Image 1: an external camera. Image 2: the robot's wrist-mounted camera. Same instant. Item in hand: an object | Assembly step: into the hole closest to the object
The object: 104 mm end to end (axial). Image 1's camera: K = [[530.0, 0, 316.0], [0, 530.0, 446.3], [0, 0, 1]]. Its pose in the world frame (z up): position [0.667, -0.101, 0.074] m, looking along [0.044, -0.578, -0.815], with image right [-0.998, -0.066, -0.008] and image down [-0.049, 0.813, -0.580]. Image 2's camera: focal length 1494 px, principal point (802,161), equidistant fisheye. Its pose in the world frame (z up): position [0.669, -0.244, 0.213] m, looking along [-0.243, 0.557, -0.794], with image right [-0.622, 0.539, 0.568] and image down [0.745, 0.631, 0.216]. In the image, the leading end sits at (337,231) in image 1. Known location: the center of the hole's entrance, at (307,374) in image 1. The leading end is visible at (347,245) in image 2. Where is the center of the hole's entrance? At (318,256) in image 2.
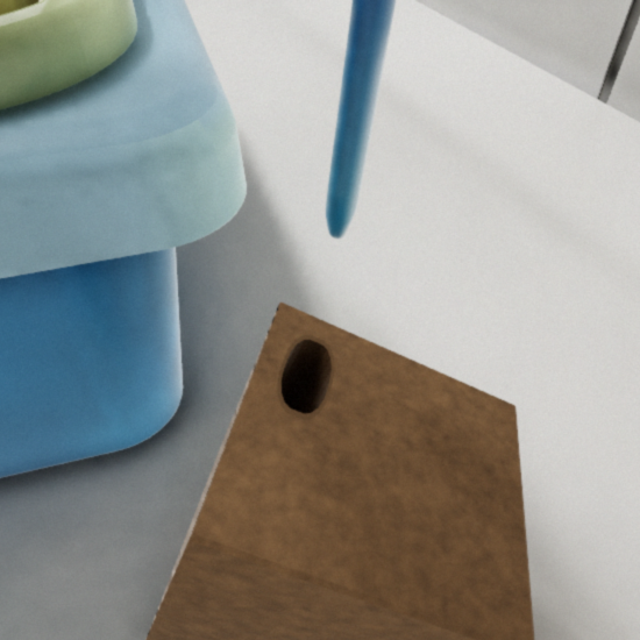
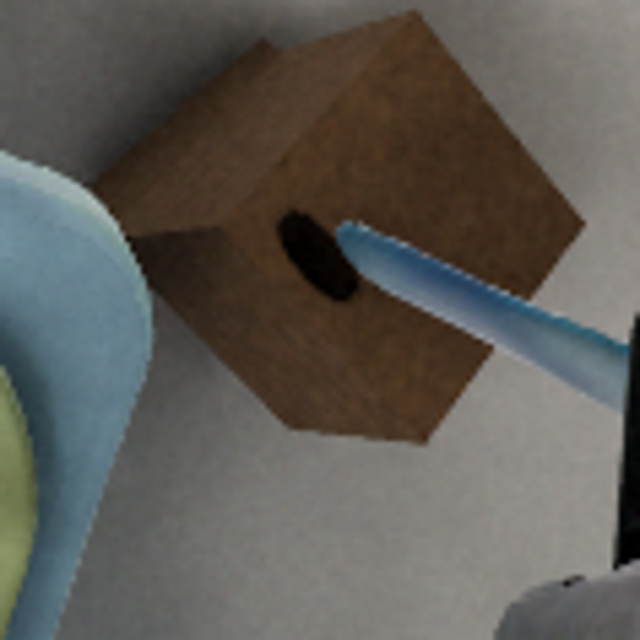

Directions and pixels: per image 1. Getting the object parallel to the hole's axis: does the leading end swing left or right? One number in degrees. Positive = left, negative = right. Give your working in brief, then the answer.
Leading end at (337,231)
20 mm back along its center line: (365,56)
If it were straight, that would be at (413,66)
The difference has a component of 46.6 px left
At about 10.04 px/mm, that's 46.6 / 10.04 = 4.6 mm
Its back end leans asin(4.6 / 20) = 13° that way, so its leading end points right
So: 13

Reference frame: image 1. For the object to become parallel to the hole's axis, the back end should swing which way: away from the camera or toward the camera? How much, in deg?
Away, 8°

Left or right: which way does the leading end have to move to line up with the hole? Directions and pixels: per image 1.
Right

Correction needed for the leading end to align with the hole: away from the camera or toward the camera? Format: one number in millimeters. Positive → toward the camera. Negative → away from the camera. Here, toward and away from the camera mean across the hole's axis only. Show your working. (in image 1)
Image 1: leading end at (337,231), hole at (307,374)
Image 2: leading end at (347,245), hole at (318,256)
Let g be the gap along the axis, d the offset away from image 1's camera, and s the offset to the right in image 1
s ≈ -5.1 mm
In image 1 it looks 18.3 mm out along the axis: 0.73 g + 0.68 d + 0.03 s = 18.3
In image 2 it looks 4.0 mm out along the axis: 0.49 g - 0.5 d + 0.71 s = 4.0
Solving: g = 20.6 mm, d = 5.0 mm
So: 5.0
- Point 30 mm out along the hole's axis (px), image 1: (399,202)
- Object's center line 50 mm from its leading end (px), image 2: (549,343)
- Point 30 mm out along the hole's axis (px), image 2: (433,247)
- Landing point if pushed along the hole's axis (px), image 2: (275,252)
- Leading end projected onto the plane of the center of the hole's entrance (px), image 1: (287,340)

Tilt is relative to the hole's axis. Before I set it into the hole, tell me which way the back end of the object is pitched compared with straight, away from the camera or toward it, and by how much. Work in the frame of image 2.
Toward the camera by 7°
